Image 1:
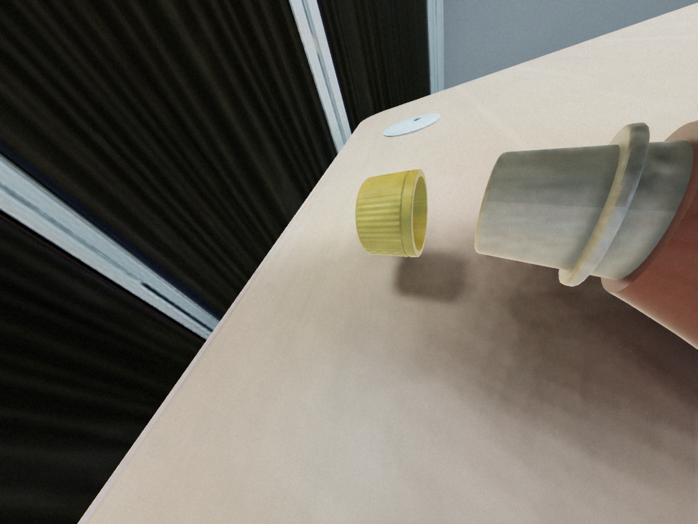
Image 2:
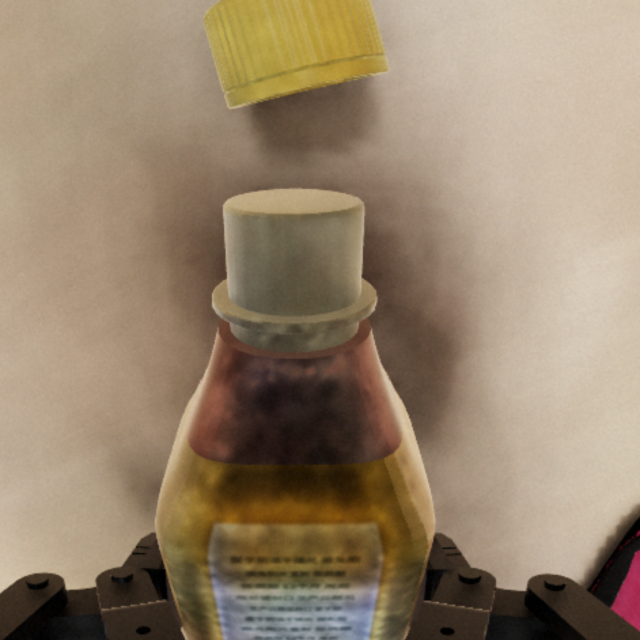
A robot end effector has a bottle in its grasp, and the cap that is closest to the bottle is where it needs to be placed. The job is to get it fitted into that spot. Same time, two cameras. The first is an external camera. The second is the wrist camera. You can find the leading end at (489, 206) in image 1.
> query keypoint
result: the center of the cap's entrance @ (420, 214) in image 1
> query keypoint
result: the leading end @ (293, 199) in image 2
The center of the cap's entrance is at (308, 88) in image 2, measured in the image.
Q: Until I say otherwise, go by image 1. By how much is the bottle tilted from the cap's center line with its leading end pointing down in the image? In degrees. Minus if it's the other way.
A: -8
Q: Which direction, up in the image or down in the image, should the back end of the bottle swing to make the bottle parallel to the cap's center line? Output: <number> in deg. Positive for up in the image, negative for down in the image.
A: 8
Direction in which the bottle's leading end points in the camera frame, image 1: [-0.75, -0.25, 0.61]
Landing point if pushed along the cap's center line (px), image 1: (414, 210)
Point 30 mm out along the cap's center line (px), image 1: (529, 209)
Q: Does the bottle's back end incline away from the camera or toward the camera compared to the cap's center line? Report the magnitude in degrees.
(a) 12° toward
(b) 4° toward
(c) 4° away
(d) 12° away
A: a
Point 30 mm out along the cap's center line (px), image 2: (345, 234)
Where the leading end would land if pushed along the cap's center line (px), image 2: (265, 98)
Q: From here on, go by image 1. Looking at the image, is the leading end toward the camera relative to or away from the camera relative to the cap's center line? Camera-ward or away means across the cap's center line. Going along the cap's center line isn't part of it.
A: Toward
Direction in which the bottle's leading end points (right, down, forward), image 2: [0.00, -0.81, -0.58]
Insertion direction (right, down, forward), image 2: [-0.25, -0.80, -0.55]
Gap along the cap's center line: 19.4 mm
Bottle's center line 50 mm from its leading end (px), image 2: (295, 425)
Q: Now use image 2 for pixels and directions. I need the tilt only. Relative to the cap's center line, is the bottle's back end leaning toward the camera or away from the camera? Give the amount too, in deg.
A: Away, 1°
